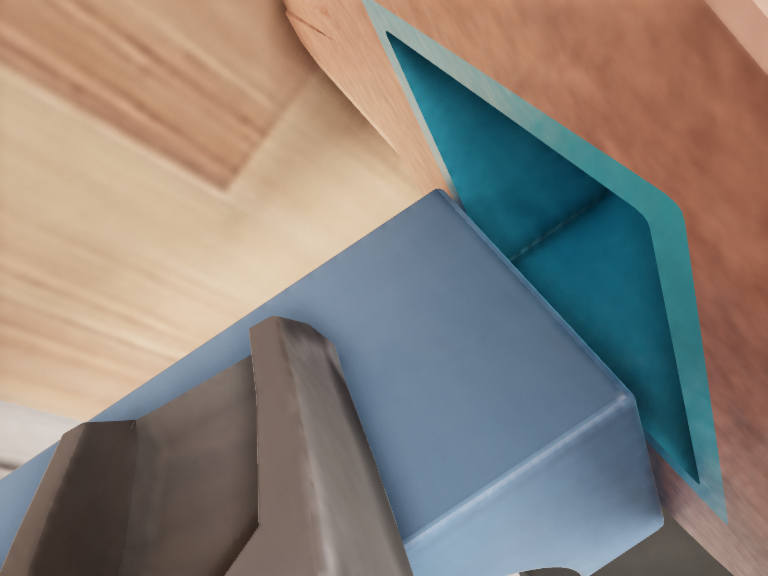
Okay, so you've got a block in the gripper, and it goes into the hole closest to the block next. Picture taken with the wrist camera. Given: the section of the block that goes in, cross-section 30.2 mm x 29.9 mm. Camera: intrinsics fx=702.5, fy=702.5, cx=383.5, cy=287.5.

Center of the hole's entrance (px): [540, 254]
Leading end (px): [555, 356]
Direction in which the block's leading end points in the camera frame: [0.83, -0.56, 0.01]

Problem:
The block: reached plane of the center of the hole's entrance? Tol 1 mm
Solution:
Yes
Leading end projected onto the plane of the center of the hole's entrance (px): [559, 353]

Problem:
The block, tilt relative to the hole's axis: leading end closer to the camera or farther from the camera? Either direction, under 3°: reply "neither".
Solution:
neither

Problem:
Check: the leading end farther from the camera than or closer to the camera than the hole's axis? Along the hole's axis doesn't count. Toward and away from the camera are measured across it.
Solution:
Farther

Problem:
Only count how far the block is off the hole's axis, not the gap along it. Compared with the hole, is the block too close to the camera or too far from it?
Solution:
Too far

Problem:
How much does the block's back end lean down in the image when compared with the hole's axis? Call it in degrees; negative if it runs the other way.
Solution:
-1

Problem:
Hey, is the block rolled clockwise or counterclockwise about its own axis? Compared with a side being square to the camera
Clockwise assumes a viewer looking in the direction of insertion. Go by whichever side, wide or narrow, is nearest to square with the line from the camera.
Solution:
Counterclockwise

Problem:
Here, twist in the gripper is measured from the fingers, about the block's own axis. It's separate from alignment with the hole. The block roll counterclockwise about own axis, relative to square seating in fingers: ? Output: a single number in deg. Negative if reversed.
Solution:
-5

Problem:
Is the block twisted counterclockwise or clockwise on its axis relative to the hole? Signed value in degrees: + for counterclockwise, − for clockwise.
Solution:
-4

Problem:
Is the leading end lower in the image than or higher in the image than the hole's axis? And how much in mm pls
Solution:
Lower, 8.0 mm

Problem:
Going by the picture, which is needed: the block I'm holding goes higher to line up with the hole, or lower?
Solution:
higher
